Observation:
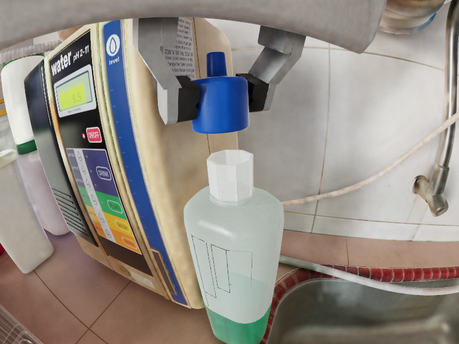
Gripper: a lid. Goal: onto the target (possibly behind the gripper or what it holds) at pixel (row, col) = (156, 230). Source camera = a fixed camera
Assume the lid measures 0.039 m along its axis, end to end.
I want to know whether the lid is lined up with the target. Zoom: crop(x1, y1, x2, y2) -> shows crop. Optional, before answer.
crop(140, 40, 330, 230)
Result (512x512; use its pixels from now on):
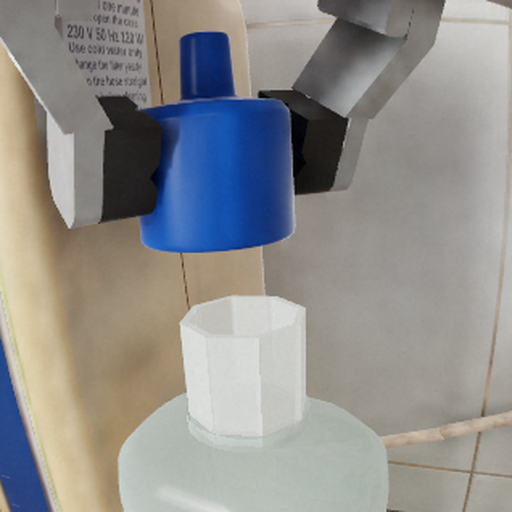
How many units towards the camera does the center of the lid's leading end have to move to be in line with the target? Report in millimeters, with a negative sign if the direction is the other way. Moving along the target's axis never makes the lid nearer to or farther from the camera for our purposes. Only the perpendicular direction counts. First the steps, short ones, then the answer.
Lower end at (218,236), target at (243,314)
Gap along the axis ≈ 13.7 mm
Pushed straight on, it lands at (222,304)
Its miss has a component of 11.8 px away from the camera
Scale that way ≈ 1.77 px/mm
Offset = 11.8 / 1.77 = 6.7 mm
Answer: 6.7
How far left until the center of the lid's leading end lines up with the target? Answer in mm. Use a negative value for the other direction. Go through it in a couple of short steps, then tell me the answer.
Lower end at (218,236), target at (243,314)
Gap along the axis ≈ 13.7 mm
Pushed straight on, it lands at (222,304)
Its miss has a component of 20.2 px left
Scale that way ≈ 5.25 px/mm
Offset = 20.2 / 5.25 = 3.8 mm
Answer: -3.8
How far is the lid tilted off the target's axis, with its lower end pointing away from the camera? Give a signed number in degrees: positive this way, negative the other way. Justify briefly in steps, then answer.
If it were straight, the lid would be seen about 78° from end-on
It's seen about 79° from end-on
Its tail end leans 79 - 78 = 1° away from the camera, so its lower end points towards the camera
Answer: -1
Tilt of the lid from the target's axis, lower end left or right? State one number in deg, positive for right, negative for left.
1
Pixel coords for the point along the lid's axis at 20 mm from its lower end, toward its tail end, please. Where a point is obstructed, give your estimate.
(210,130)
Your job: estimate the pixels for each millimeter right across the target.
5.4
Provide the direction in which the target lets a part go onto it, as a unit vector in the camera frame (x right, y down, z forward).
[0.05, 0.91, 0.41]
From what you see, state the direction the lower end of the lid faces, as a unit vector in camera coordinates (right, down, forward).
[0.06, 0.92, 0.39]
